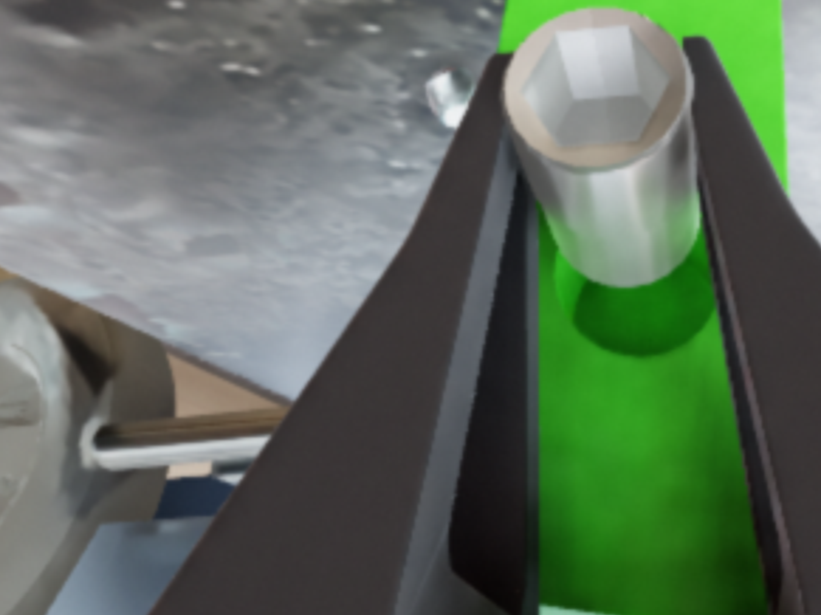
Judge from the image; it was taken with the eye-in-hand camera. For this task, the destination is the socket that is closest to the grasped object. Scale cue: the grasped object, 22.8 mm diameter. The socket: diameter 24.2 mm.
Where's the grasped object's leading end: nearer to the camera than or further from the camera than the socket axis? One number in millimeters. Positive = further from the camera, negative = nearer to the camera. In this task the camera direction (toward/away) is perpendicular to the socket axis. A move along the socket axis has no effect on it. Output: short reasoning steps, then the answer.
Leading end at (624, 214), socket at (636, 270)
Gap along the axis ≈ 3.5 mm
Pushed straight in, it lands at (626, 224)
Its miss has a component of 46.8 px further from the camera
Scale that way ≈ 6.59 px/mm
Offset = 46.8 / 6.59 = 7.1 mm
Final answer: 7.1
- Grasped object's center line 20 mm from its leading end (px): (610, 152)
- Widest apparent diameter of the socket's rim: 169 px
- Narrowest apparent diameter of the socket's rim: 165 px
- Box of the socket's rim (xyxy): [554, 191, 721, 357]
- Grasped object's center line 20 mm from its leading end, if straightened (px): (612, 151)
